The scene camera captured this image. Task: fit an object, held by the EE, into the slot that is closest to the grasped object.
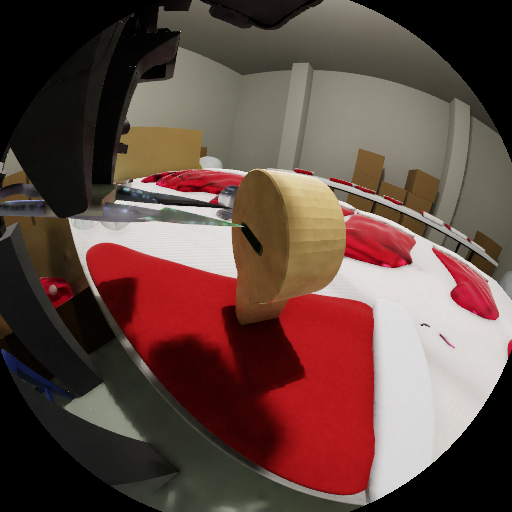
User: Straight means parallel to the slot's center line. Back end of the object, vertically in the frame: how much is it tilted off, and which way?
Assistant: 9°, up
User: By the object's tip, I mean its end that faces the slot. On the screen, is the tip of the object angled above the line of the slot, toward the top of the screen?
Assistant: No
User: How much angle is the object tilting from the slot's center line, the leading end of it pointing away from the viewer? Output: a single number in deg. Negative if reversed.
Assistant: 8
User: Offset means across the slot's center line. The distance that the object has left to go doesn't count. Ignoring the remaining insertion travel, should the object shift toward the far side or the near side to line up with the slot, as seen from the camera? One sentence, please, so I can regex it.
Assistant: It should shift toward the far side.
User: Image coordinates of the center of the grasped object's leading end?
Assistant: (240, 217)
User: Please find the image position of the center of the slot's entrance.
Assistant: (250, 236)
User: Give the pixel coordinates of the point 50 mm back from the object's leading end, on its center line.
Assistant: (104, 200)
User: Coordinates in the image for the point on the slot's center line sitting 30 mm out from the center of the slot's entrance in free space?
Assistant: (177, 241)
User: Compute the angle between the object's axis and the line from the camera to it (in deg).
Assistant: 64°
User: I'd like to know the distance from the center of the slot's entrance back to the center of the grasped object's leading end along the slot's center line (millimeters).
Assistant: 6 mm
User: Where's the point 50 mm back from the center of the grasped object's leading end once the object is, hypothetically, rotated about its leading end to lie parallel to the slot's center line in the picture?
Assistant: (108, 226)
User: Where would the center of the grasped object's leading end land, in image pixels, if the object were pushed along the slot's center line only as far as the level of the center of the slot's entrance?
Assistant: (254, 217)
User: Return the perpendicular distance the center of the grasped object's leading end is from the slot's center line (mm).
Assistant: 9 mm
